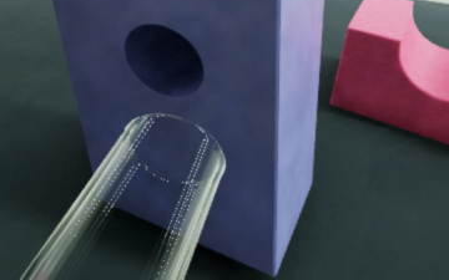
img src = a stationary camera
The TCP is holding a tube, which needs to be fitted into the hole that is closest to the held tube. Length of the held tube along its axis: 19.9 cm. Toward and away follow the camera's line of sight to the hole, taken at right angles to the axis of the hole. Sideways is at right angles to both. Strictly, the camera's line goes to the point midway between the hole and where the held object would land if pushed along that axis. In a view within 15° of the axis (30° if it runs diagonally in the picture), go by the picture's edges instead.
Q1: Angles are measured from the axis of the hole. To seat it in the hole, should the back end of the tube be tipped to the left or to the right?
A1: left

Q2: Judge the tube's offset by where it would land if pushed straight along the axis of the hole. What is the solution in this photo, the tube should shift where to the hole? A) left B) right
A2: A
